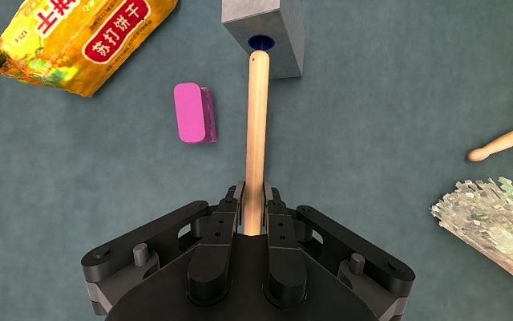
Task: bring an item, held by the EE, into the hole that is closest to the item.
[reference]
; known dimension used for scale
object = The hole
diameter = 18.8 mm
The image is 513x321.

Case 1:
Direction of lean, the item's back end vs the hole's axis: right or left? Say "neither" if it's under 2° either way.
neither
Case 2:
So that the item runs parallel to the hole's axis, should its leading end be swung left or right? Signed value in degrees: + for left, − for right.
0
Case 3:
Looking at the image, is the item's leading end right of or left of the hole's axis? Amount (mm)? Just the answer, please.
Left, 0.7 mm
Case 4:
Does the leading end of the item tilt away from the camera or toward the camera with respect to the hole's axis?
Toward
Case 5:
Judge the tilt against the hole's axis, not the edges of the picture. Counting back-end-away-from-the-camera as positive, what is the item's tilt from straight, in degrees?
7 degrees
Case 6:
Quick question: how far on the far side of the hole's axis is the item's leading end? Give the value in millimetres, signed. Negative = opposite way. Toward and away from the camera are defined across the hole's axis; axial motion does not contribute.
-9.0
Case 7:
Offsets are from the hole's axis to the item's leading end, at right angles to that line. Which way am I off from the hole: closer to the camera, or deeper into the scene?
Closer to the camera.
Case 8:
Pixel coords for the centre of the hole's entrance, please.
(261, 43)
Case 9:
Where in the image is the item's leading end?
(259, 51)
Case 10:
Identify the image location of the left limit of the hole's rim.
(249, 42)
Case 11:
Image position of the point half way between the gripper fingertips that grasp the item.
(253, 194)
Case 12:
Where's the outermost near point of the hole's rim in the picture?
(261, 35)
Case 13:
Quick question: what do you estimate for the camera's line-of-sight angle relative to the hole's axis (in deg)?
61°
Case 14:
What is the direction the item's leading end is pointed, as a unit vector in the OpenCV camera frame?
[0.05, -0.97, -0.23]
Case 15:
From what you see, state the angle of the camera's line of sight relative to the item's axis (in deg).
71°
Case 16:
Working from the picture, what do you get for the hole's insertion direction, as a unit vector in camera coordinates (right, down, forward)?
[0.05, -0.99, -0.10]
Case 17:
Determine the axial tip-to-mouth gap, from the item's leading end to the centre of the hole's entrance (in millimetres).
10.9 mm
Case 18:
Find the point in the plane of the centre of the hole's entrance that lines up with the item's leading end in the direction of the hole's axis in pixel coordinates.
(260, 36)
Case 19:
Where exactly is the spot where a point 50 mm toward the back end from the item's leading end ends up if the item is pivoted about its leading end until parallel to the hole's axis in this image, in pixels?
(256, 119)
